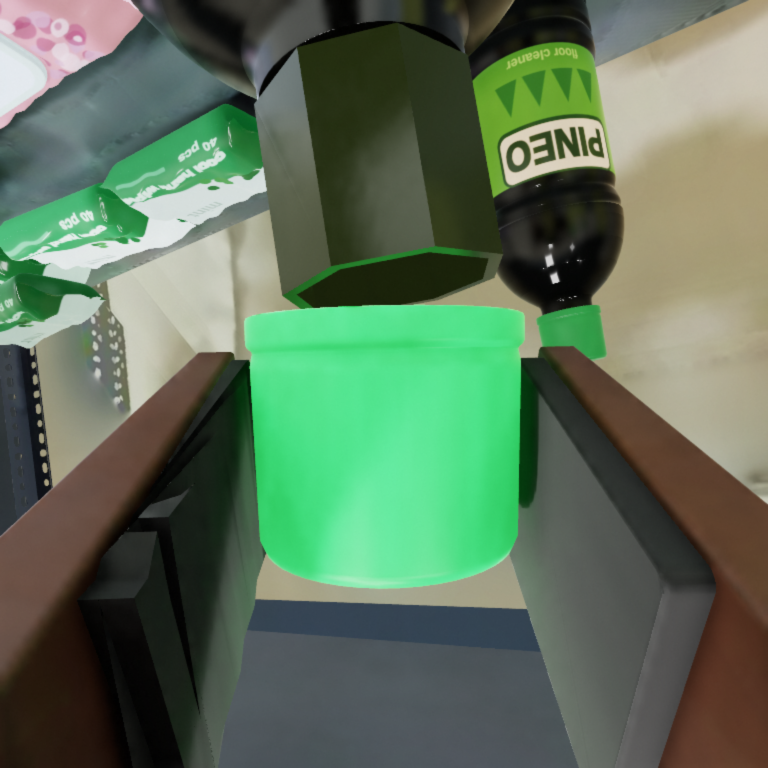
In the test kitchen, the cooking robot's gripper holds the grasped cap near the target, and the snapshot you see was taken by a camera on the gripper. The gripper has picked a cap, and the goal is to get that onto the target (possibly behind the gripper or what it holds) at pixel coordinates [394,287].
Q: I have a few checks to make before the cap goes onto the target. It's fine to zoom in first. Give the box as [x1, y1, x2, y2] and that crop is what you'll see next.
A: [130, 230, 570, 670]
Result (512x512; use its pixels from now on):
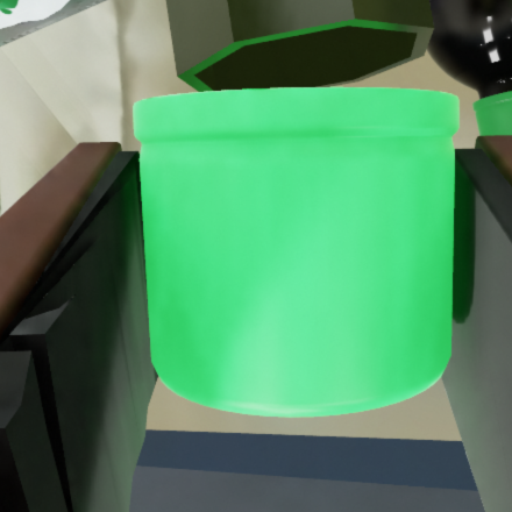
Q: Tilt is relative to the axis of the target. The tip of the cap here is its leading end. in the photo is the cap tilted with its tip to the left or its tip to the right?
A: right
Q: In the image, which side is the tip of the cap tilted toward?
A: Right
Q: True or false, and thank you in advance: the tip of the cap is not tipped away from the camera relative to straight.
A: True
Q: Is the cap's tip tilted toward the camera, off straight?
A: Yes.
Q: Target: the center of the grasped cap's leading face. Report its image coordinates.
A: (295, 102)
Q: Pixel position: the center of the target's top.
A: (307, 66)
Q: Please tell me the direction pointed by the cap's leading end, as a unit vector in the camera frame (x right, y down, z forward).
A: [-0.02, -1.00, -0.05]
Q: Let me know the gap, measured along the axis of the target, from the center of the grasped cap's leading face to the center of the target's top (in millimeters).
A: 3 mm
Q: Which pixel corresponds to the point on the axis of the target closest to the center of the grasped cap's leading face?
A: (313, 99)
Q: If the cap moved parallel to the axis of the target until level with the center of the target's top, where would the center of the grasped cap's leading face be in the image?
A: (290, 69)
